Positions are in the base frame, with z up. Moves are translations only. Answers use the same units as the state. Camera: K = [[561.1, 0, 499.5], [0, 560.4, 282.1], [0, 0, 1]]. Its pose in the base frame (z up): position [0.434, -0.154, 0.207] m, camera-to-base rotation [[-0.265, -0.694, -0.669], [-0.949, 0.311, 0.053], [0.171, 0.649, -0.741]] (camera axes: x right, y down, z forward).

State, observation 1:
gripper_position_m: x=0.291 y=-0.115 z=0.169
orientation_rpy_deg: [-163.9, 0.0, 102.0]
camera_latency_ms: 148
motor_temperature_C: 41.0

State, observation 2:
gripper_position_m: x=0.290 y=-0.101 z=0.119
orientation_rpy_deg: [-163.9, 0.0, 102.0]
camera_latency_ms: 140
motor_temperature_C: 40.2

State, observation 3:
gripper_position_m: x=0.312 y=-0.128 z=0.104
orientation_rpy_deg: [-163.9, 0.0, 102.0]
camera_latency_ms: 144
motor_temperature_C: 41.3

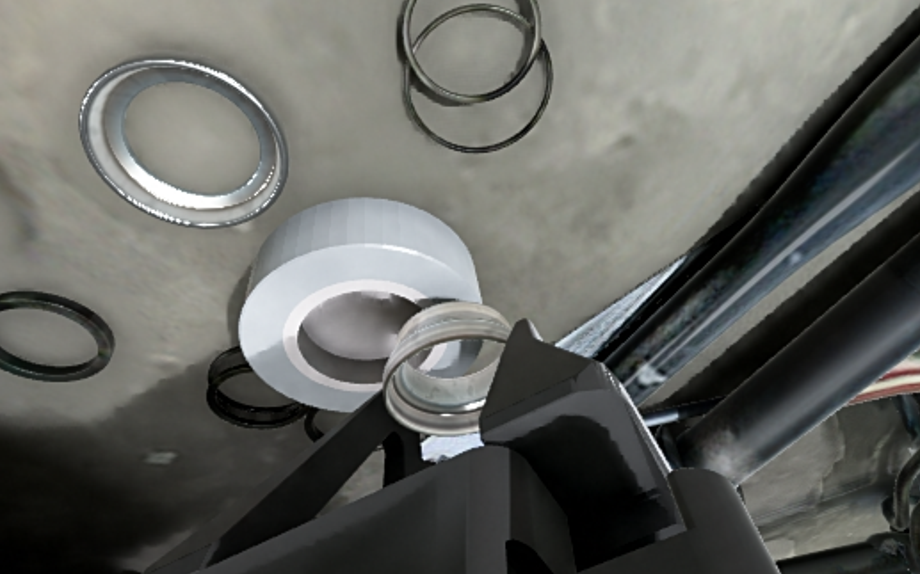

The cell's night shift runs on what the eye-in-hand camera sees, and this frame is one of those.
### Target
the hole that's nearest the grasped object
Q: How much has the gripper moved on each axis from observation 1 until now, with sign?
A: x=0.021 y=-0.013 z=-0.065
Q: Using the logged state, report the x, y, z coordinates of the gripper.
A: x=0.312 y=-0.128 z=0.104
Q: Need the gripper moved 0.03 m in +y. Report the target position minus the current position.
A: x=0.000 y=0.030 z=0.000
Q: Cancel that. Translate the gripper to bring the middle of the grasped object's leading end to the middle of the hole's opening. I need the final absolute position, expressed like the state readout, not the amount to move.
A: x=0.314 y=-0.102 z=0.093
